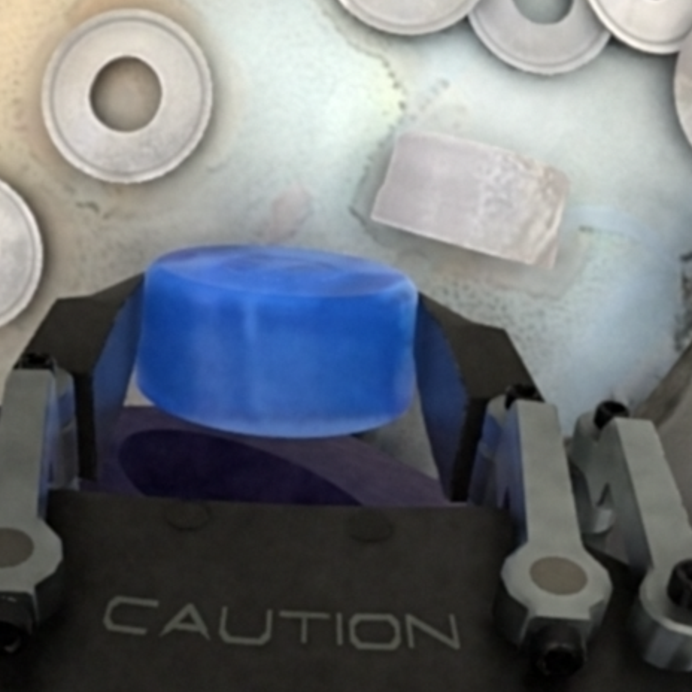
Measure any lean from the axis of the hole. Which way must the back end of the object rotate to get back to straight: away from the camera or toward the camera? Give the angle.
Away from the camera, 7°
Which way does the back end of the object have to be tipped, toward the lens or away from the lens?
Away from the lens
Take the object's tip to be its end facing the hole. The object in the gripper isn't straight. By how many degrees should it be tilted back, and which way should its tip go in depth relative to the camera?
7°, tip toward the camera
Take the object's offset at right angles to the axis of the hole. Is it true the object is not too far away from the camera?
No
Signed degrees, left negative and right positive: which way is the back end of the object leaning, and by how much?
-15°
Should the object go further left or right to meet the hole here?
right
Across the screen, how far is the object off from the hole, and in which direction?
4.1 mm to the left
